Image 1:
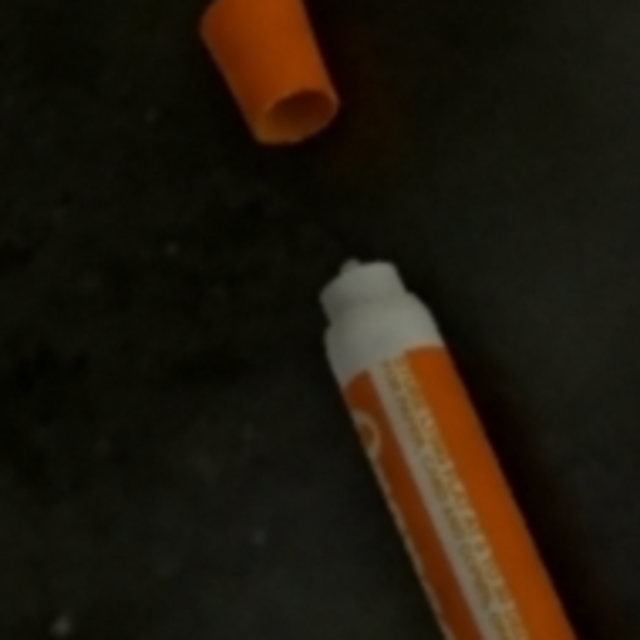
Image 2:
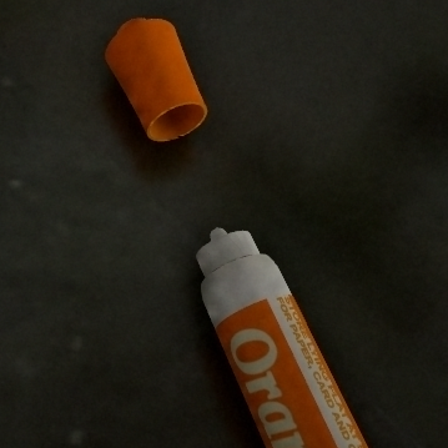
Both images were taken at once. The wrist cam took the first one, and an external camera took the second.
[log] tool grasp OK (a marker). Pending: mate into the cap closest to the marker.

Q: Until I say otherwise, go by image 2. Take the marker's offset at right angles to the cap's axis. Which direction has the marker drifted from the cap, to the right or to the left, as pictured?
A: It has drifted to the left.
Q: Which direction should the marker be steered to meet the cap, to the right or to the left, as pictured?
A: It should be steered to the right.
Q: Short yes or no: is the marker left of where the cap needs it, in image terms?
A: Yes
